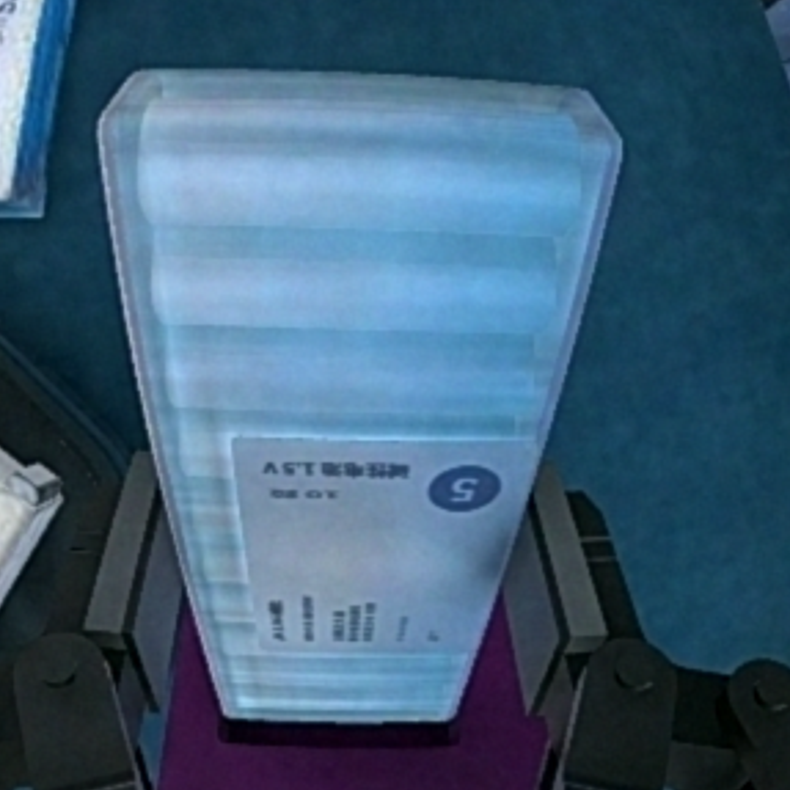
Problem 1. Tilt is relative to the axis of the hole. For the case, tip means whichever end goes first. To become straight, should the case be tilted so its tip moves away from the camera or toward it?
It should be tilted so its tip moves toward the camera.
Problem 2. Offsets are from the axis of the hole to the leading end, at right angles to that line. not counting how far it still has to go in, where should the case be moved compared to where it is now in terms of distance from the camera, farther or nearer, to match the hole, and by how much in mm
nearer, 2.3 mm
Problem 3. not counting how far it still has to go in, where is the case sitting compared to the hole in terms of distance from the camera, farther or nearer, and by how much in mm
farther, 2.3 mm
